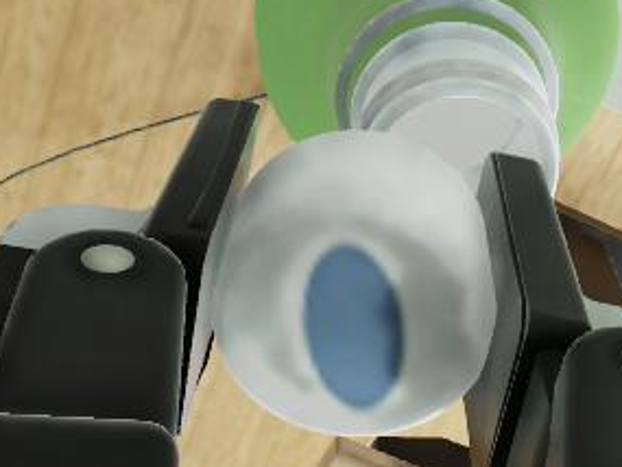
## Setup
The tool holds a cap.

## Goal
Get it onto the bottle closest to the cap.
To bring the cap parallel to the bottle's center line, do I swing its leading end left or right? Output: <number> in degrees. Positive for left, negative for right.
+0.2
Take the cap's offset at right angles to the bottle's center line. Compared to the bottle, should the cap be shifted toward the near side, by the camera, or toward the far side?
Toward the near side, 1.7 mm.
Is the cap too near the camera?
No
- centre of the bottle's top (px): (459, 177)
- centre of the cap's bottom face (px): (358, 246)
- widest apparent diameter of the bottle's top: 201 px
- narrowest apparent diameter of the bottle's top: 177 px
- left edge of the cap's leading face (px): (232, 251)
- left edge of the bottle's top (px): (358, 182)
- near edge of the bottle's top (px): (457, 82)
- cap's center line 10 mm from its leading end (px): (355, 292)
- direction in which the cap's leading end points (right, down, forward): [0.02, -0.44, 0.90]
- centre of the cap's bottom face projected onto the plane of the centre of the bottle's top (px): (361, 193)
